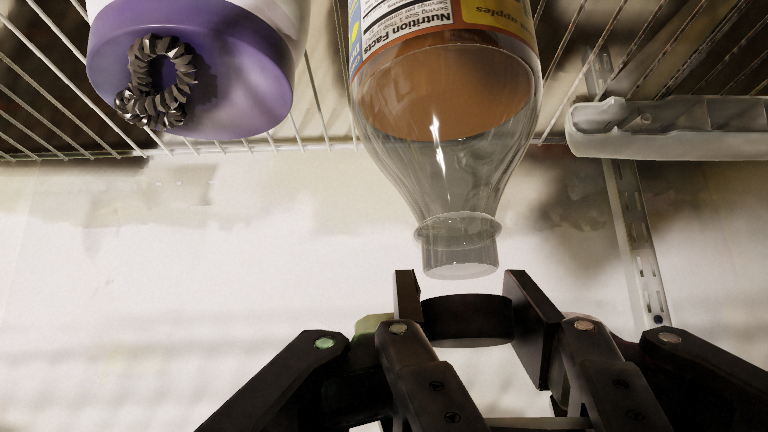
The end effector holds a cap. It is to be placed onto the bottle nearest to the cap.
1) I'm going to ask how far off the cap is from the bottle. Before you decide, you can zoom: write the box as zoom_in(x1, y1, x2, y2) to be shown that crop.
zoom_in(390, 220, 540, 370)
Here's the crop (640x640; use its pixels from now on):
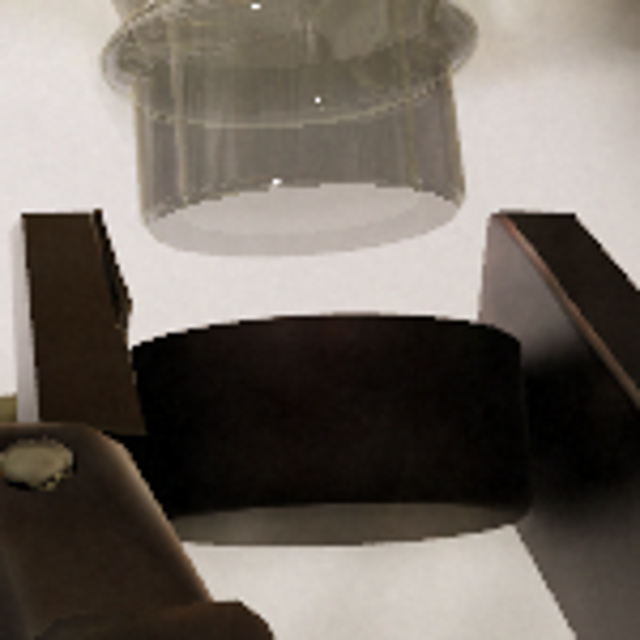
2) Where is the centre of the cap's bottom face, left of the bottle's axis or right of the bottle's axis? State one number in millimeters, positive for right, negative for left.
0
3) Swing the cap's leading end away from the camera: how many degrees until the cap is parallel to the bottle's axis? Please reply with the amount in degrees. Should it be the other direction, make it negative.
-1
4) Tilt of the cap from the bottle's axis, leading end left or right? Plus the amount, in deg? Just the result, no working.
0 degrees
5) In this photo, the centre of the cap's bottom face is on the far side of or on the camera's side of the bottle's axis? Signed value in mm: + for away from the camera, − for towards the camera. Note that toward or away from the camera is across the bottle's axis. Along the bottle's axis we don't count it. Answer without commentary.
3
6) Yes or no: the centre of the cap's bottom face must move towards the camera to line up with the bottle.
Yes
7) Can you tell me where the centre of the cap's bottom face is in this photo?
(315, 354)
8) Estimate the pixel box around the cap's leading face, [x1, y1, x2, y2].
[116, 311, 519, 389]
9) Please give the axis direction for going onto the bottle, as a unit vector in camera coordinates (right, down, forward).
[-0.02, -0.94, 0.35]
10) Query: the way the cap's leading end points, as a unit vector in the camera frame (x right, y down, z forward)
[-0.01, -0.93, 0.36]
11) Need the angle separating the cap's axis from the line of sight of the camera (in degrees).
79 degrees
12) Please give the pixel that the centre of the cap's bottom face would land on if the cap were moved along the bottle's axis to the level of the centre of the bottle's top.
(306, 235)
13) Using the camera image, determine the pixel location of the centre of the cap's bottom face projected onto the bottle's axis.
(310, 346)
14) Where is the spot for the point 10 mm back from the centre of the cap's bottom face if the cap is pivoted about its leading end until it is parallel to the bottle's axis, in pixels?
(326, 489)
